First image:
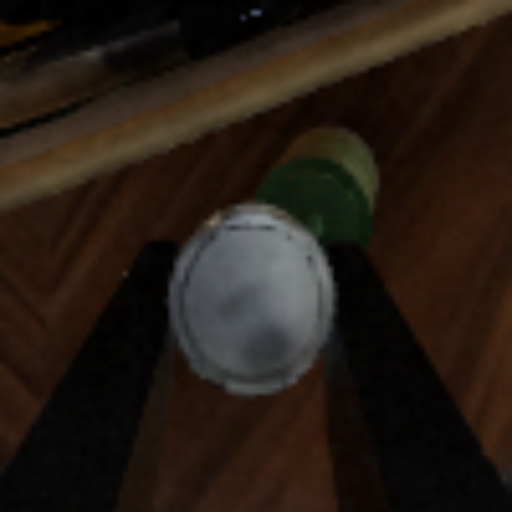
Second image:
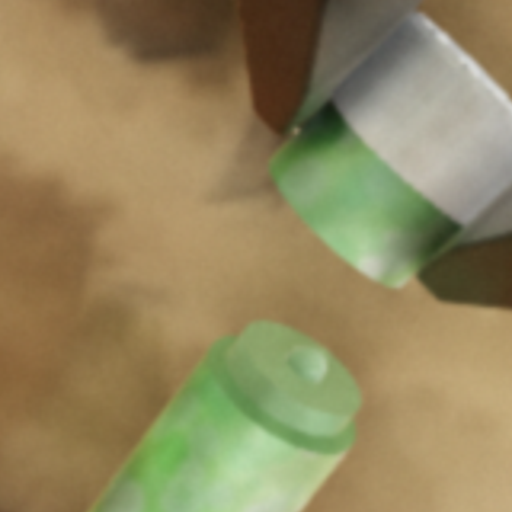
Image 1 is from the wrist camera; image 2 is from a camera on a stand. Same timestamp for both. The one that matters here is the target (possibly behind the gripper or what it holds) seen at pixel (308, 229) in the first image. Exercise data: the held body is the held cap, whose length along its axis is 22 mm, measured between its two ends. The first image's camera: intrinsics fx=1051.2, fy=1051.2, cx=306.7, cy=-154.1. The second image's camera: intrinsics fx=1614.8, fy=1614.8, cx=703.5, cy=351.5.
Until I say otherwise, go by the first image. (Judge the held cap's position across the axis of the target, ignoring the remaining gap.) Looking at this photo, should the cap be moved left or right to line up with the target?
It should be moved right.

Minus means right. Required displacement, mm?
-6.5 mm

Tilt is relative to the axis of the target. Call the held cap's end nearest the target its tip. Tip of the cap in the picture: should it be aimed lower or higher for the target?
higher

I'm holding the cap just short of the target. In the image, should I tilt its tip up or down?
Up

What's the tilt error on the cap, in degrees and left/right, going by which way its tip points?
7° left

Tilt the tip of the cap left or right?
Right

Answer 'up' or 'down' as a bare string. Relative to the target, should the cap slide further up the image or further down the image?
up
